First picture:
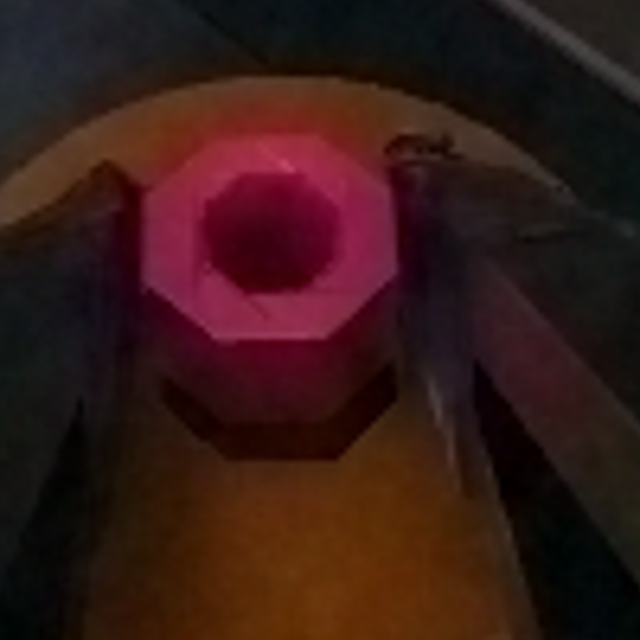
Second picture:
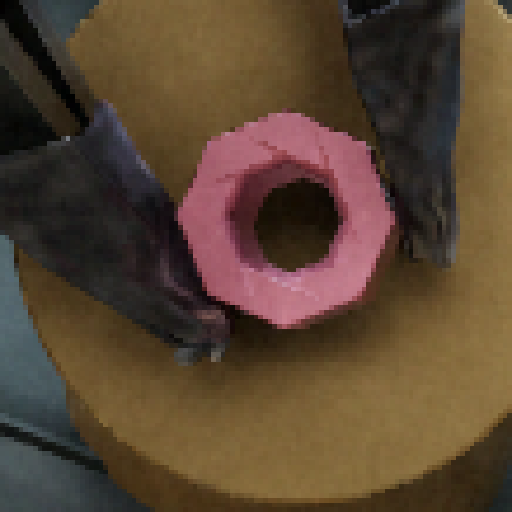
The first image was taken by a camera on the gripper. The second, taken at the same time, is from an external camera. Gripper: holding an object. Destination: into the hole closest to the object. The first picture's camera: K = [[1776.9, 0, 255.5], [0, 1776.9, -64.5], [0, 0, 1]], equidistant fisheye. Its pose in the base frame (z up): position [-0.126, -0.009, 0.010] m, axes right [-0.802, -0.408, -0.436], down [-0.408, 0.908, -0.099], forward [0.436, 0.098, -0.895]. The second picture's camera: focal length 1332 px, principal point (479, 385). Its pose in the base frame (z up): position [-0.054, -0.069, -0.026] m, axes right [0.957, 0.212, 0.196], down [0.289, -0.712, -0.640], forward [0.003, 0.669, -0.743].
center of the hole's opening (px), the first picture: (279, 354)
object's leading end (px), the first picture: (272, 321)
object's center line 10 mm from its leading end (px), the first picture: (270, 254)
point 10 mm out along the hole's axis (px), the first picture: (277, 289)
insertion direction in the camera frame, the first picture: [0.02, 0.71, 0.70]
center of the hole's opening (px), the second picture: (297, 216)
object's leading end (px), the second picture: (304, 228)
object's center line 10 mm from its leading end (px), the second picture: (290, 221)
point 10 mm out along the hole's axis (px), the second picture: (283, 208)
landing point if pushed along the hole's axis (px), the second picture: (307, 230)
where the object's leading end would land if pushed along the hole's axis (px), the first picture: (273, 336)

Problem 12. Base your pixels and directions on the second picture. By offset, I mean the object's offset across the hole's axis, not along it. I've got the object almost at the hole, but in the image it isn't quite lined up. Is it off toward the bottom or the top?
bottom

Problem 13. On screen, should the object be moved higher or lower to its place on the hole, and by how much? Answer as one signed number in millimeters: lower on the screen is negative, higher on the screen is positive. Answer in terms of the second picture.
+1.5 mm

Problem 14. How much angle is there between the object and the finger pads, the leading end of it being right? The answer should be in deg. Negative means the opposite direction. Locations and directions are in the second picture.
-1
